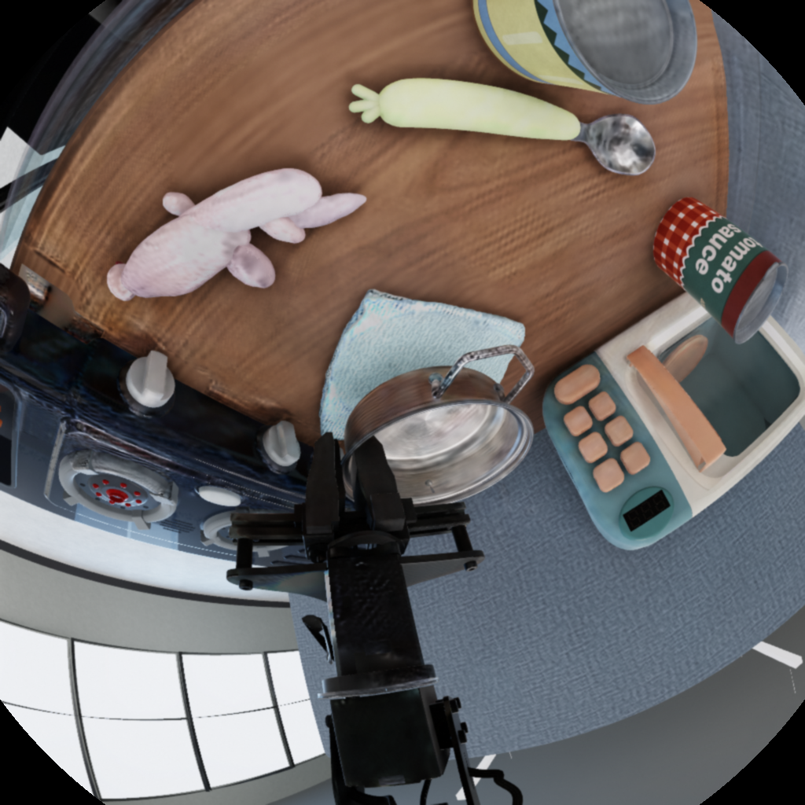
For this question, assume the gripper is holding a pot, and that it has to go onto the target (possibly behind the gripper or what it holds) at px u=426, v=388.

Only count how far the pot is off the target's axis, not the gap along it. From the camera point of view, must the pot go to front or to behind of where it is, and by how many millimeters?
To behind, 16.6 mm

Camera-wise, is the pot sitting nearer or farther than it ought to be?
nearer

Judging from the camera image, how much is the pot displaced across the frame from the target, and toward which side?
7.4 mm toward the left

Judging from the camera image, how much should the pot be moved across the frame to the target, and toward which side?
7.4 mm toward the right

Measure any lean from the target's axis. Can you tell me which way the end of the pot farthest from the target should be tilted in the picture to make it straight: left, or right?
Right

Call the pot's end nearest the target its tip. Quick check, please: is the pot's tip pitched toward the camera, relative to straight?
No

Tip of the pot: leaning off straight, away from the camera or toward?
Away
